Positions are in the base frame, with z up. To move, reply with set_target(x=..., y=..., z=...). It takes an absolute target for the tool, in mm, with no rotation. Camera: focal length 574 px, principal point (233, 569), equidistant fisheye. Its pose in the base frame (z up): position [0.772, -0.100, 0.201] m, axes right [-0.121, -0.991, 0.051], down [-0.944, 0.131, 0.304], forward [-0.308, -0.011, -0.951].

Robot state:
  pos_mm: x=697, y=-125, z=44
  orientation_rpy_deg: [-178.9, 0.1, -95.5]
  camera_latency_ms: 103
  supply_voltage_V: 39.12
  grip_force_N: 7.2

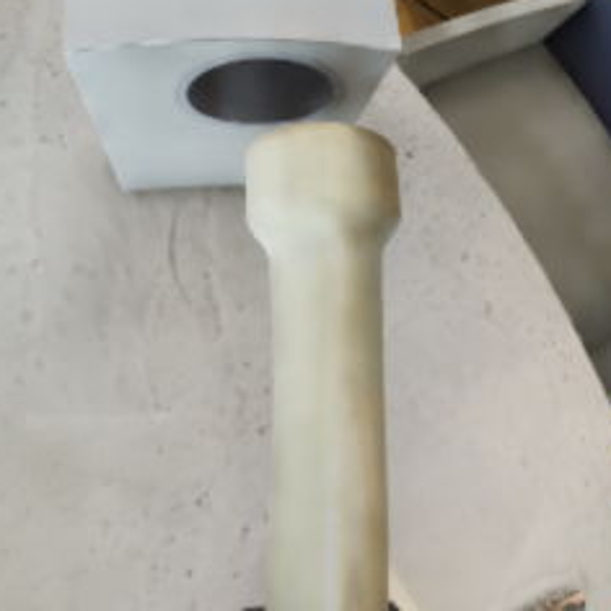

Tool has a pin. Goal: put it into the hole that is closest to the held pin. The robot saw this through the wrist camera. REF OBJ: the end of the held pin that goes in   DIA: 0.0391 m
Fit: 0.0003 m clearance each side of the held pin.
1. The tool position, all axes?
x=697, y=-125, z=44

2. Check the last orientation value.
[-178.9, 0.1, -95.5]
